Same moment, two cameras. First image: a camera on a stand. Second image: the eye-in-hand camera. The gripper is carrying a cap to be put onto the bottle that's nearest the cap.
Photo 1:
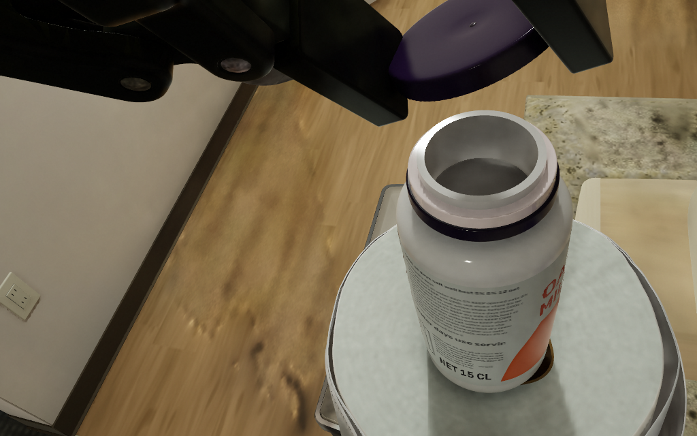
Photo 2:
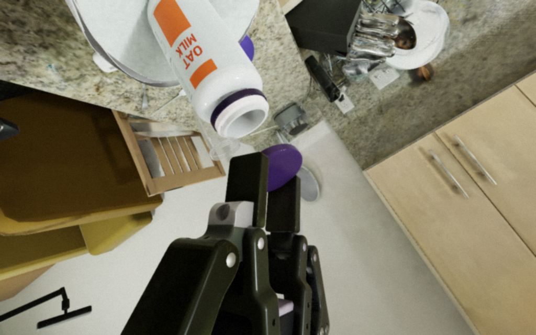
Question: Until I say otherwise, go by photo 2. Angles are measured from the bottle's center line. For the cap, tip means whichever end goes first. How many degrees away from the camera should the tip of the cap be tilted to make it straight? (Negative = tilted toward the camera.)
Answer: -23°

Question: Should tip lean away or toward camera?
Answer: toward

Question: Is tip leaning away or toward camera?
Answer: away
